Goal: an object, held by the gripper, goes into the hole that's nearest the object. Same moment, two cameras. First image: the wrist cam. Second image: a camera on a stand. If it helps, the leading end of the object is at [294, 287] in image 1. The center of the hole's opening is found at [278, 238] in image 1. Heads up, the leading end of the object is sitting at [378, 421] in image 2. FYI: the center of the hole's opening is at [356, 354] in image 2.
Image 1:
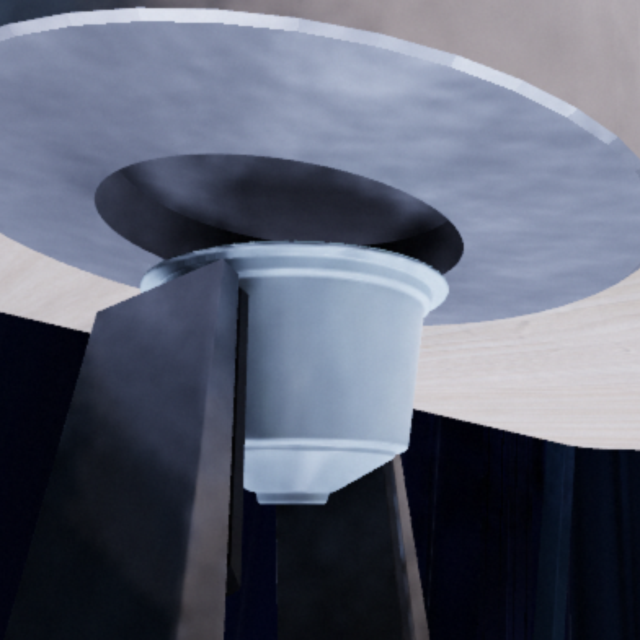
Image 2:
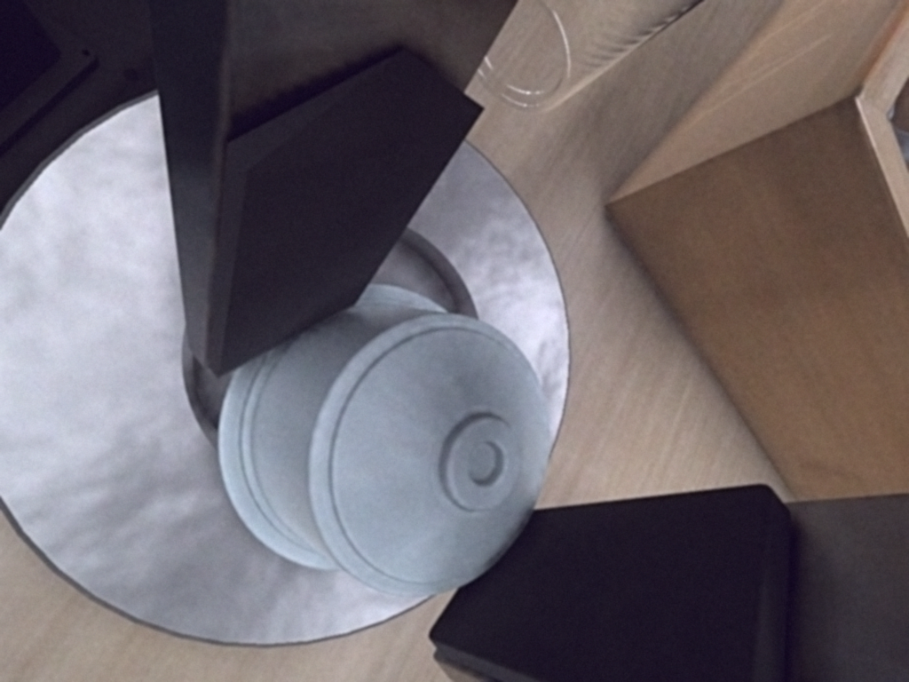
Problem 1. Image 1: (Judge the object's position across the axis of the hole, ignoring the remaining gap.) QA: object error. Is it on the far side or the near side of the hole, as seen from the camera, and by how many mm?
Far side, 13.3 mm

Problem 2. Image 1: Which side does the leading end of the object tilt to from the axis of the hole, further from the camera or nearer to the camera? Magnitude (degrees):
1.2° further

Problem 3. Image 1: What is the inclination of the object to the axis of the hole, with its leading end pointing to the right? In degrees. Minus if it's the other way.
-6.9

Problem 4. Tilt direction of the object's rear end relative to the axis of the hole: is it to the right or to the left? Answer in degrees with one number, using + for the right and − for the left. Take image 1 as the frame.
6.9

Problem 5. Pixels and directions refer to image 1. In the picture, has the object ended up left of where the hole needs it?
No

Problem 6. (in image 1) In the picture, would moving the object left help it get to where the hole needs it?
Yes
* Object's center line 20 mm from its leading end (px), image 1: [293, 400]
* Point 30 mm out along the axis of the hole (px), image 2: [399, 356]
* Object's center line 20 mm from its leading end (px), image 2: [424, 439]
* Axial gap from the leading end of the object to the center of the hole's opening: 4.1 mm
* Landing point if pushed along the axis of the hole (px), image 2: [373, 418]
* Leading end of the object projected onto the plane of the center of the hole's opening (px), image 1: [297, 266]

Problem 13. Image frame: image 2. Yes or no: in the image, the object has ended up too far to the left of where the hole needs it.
No

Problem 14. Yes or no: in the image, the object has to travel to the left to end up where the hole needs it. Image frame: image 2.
Yes
